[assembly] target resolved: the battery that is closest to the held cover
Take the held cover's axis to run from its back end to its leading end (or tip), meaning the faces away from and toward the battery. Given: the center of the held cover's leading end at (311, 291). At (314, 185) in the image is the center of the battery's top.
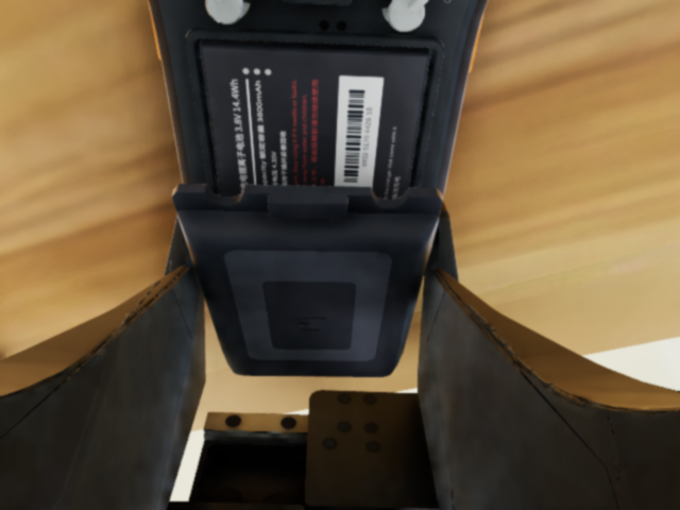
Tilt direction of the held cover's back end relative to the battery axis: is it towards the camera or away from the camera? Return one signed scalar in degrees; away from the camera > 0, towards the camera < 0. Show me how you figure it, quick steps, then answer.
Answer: If it were straight, the held cover would be seen about 50° from end-on
It's seen about 59° from end-on
Its back end leans 59 - 50 = 9° away from the camera, so its leading end points towards the camera
=> 9

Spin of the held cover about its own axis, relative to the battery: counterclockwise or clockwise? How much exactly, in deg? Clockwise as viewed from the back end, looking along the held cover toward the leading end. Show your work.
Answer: Across its leading end, its midline runs from (204, 290) to (417, 293)
Matched to the battery, that would run from (204, 288) to (417, 294)
So it's rolled about 1° counterclockwise
=> Counterclockwise, 1 degree

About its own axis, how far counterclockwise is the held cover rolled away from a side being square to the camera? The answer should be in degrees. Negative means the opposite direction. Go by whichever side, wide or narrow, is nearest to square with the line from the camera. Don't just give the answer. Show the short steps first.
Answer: Across its leading end, its midline runs from (204, 290) to (417, 293)
Square to the camera, that would run from (204, 288) to (417, 294)
So it's rolled about 2° counterclockwise
=> 2

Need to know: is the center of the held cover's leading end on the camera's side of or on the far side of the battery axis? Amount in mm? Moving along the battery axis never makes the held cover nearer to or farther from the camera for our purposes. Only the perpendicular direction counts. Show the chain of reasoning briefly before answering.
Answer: Leading end at (311, 291), battery at (314, 185)
Gap along the axis ≈ 10.3 mm
Pushed straight on, it lands at (312, 264)
Its miss has a component of 78.7 px away from the camera
Scale that way ≈ 2.61 px/mm
Offset = 78.7 / 2.61 = 30.2 mm
=> Far side, 30.2 mm
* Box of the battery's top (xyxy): [198, 45, 435, 281]
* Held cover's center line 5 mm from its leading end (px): (311, 307)
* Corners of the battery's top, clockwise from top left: (198, 45), (435, 56), (394, 281), (229, 276)
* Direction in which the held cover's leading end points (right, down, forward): [0.00, -0.82, 0.57]
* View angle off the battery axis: 40 degrees
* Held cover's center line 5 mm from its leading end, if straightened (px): (310, 305)
